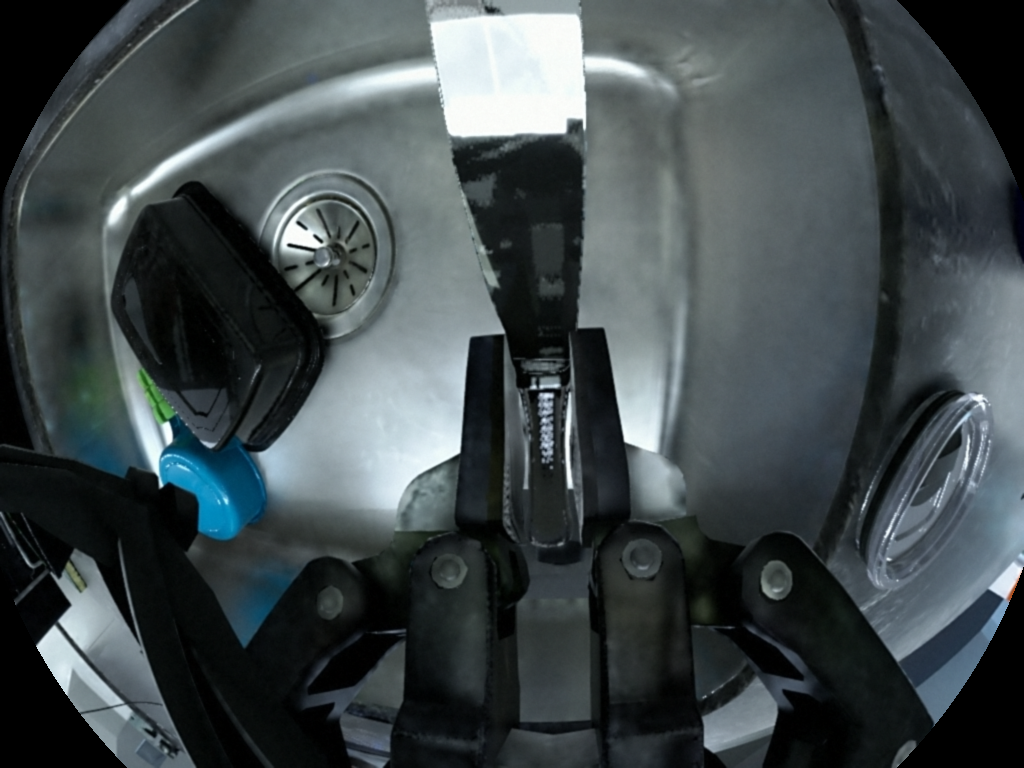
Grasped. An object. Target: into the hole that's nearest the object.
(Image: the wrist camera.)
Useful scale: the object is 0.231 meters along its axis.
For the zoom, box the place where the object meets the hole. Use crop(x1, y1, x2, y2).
crop(450, 440, 600, 590)
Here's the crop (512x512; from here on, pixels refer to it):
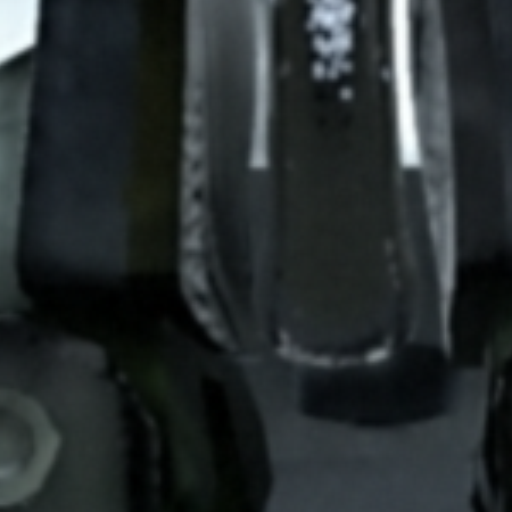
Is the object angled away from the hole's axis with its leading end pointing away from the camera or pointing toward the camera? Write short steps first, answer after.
Leading end at [338, 341]
50 mm back along its center line: [335, 188]
If it were straight, that would be at [346, 170]
The difference has a component of 18.4 px toward the camera
At about 8.64 px/mm, that's 18.4 / 8.64 = 2.1 mm
Its back end leans asin(2.1 / 50) = 2° that way, so its leading end points away from the camera
So: away
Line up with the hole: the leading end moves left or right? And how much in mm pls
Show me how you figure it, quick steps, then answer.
Leading end at [338, 341], hole at [379, 383]
Gap along the axis ≈ 7.3 mm
Pushed straight in, it lands at [337, 358]
Its miss has a component of 44.9 px left
Scale that way ≈ 7.18 px/mm
Offset = 44.9 / 7.18 = 6.3 mm
So: right, 6.3 mm
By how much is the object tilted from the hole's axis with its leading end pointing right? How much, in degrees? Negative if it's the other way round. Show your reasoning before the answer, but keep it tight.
Leading end at [338, 341]
50 mm back along its center line: [335, 188]
If it were straight, that would be at [346, 170]
The difference has a component of 9.2 px left
At about 9.86 px/mm, that's 9.2 / 9.86 = 0.9 mm
Its back end leans asin(0.9 / 50) = 1° that way, so its leading end points right
So: 1
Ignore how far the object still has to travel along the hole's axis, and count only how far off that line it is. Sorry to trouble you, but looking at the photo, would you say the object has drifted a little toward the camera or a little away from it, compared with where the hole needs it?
away
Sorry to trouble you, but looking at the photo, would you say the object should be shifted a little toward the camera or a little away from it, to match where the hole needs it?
toward
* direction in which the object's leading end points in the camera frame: [0.09, 0.67, 0.74]
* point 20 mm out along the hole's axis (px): [387, 333]
